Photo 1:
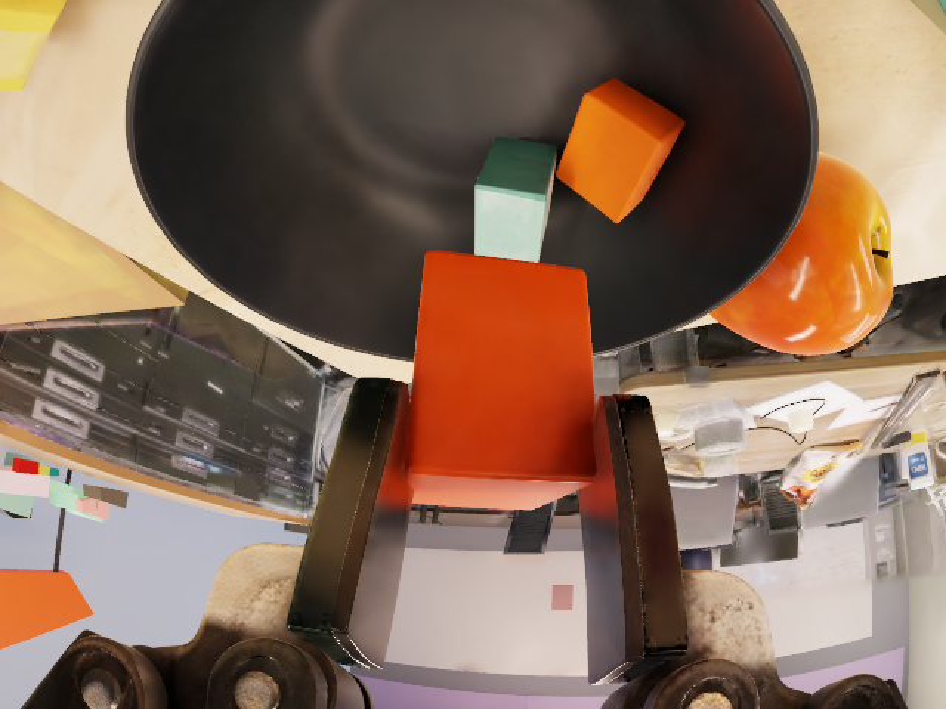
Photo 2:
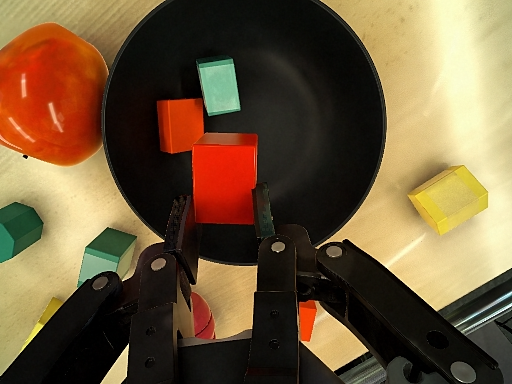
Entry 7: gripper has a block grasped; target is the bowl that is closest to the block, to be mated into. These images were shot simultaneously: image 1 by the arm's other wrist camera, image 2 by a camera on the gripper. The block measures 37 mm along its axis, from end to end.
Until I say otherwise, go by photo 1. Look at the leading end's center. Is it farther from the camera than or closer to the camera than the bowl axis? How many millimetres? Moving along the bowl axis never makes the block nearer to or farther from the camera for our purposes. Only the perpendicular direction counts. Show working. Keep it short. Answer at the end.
Leading end at (490, 309), bowl at (464, 234)
Gap along the axis ≈ 26.8 mm
Pushed straight in, it lands at (492, 207)
Its miss has a component of 28.4 px closer to the camera
Scale that way ≈ 2.69 px/mm
Offset = 28.4 / 2.69 = 10.6 mm
Answer: 10.6 mm closer
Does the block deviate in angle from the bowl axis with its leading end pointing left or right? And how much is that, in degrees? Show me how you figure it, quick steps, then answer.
Leading end at (490, 309)
30 mm back along its center line: (484, 459)
If it were straight, that would be at (485, 460)
The difference has a component of 1.3 px left
At about 5.74 px/mm, that's 1.3 / 5.74 = 0.2 mm
Its back end leans asin(0.2 / 30) = 0° that way
Answer: 0 degrees
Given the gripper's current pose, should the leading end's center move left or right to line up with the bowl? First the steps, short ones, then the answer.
Leading end at (490, 309), bowl at (464, 234)
Gap along the axis ≈ 26.8 mm
Pushed straight in, it lands at (492, 207)
Its miss has a component of 26.3 px right
Scale that way ≈ 4.26 px/mm
Offset = 26.3 / 4.26 = 6.2 mm
Answer: left
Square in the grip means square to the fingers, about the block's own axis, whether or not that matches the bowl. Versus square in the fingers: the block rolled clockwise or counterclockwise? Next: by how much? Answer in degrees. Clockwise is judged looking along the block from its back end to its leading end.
10 degrees clockwise
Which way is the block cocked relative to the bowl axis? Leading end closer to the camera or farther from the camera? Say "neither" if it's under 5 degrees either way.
neither
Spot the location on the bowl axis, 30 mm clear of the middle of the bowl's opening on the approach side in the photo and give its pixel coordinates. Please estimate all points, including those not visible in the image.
(458, 345)
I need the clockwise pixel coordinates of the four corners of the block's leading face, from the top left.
(426, 246), (587, 267), (534, 353), (416, 341)
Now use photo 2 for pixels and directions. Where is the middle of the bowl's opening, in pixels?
(243, 138)
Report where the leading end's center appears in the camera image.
(231, 166)
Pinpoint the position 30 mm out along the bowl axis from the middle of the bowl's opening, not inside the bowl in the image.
(239, 147)
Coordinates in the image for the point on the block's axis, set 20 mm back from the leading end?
(227, 176)
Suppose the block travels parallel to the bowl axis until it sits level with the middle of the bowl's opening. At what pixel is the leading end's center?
(235, 157)
